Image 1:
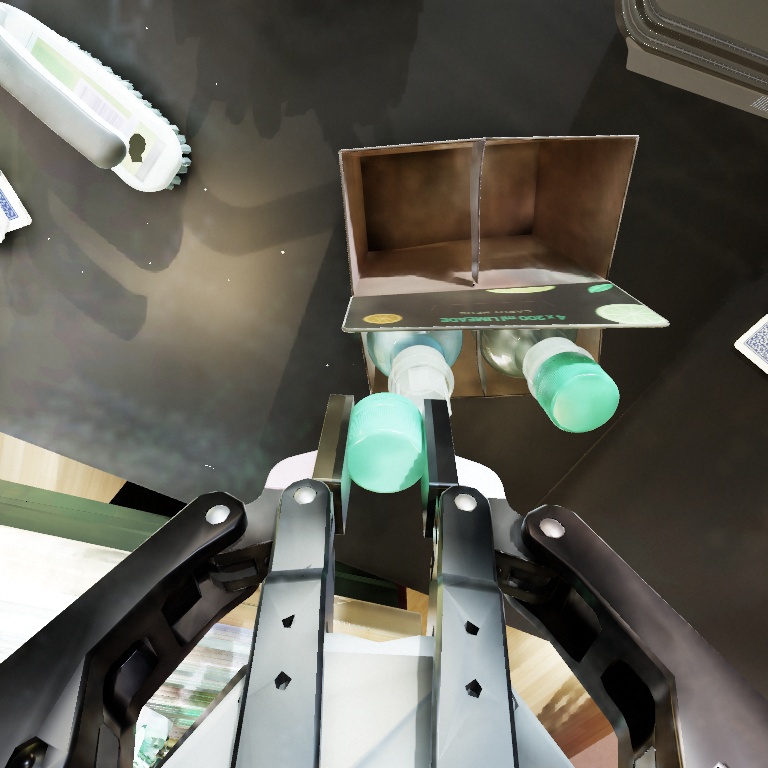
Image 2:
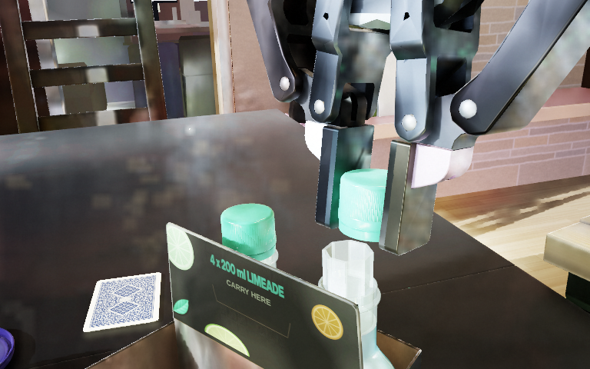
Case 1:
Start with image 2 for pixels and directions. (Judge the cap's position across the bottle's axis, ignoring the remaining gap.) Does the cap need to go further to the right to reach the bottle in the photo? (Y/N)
N

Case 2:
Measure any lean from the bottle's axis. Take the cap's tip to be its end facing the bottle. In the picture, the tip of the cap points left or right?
left

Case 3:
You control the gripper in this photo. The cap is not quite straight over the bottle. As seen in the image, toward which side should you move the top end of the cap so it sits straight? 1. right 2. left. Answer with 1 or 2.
2

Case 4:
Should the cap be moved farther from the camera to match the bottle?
Yes

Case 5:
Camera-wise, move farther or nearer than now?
Farther

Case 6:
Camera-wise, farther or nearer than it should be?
Nearer

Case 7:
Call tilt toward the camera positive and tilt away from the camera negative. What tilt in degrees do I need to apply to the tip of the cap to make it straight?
-3°

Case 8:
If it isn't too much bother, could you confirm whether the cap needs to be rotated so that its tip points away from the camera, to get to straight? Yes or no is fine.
Yes
